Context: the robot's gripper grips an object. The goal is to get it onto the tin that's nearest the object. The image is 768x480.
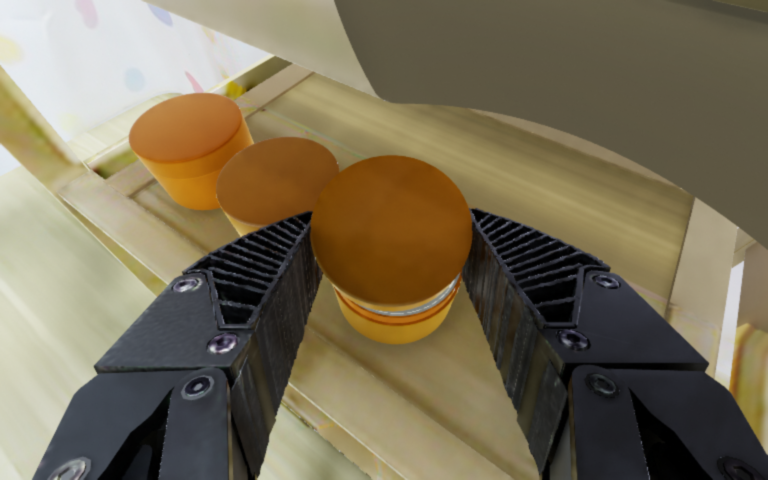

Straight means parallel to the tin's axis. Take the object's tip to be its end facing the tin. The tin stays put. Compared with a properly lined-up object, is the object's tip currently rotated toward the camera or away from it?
The tip is rotated 15° away from the camera.
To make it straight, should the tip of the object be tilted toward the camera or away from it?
The tip should be tilted 15° toward the camera.
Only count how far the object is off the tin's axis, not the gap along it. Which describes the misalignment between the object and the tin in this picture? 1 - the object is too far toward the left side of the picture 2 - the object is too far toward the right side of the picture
1
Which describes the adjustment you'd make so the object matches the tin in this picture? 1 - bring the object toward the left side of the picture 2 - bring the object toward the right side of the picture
2
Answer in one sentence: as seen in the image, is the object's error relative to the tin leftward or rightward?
Its error is leftward.
